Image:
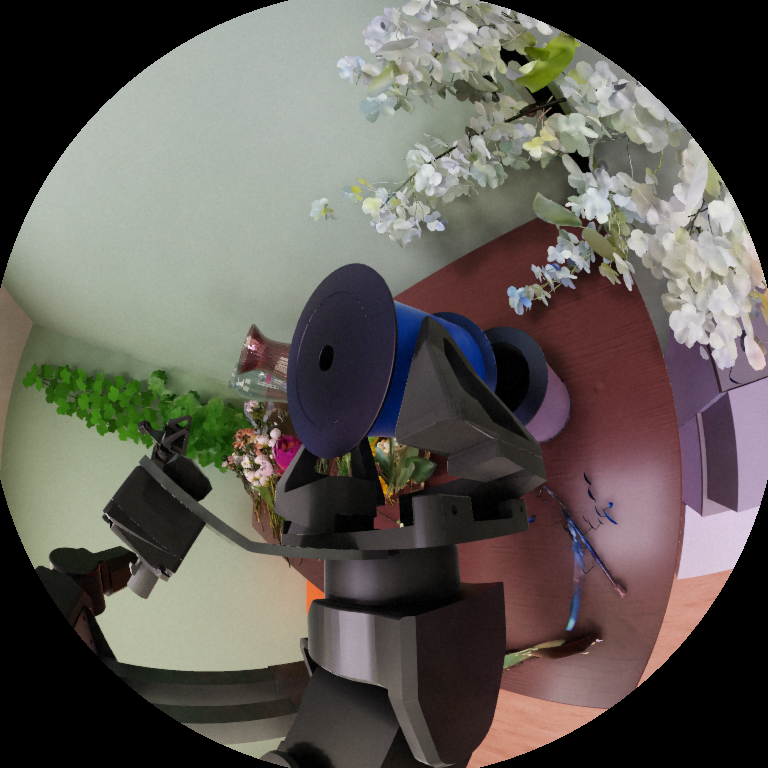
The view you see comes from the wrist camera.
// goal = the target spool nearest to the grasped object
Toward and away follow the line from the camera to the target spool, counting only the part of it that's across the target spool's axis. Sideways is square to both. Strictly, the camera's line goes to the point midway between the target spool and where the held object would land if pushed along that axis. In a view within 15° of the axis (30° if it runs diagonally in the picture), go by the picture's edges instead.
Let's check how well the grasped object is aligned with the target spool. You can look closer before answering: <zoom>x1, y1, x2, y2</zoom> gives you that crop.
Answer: <zoom>250, 220, 590, 560</zoom>
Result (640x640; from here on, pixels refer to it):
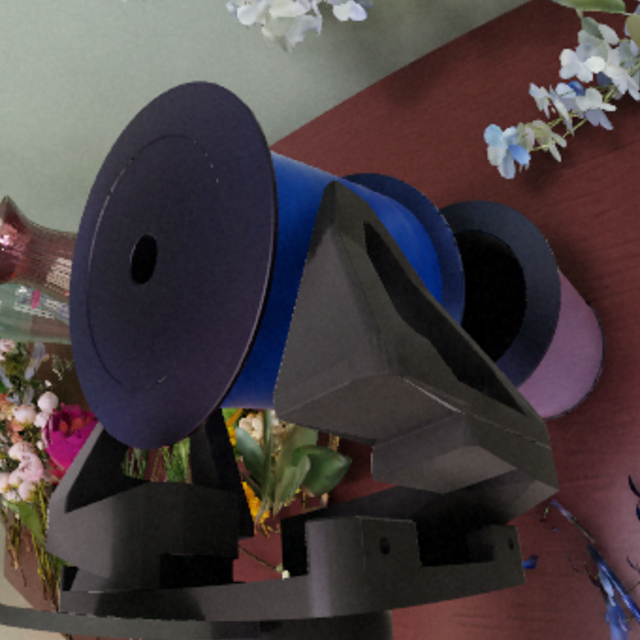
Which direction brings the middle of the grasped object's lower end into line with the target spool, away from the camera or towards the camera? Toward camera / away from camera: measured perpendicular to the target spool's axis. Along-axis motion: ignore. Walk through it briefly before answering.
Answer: Leading end at (345, 299), target spool at (455, 302)
Gap along the axis ≈ 34.7 mm
Pushed straight on, it lands at (398, 321)
Its miss has a component of 44.2 px away from the camera
Scale that way ≈ 1.99 px/mm
Offset = 44.2 / 1.99 = 22.2 mm
=> Towards
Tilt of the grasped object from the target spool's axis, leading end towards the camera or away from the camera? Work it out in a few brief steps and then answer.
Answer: Leading end at (345, 299)
50 mm back along its center line: (245, 279)
If it were straight, that would be at (241, 257)
The difference has a component of 11.3 px towards the camera
At about 1.84 px/mm, that's 11.3 / 1.84 = 6.1 mm
Its tail end leans asin(6.1 / 50) = 7° that way, so its leading end points away from the camera
=> Away
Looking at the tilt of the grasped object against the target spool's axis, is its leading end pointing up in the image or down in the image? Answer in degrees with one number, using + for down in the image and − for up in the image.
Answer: -6
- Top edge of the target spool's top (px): (497, 201)
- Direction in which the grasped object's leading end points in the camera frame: [0.73, 0.11, 0.67]
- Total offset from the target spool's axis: 27.9 mm
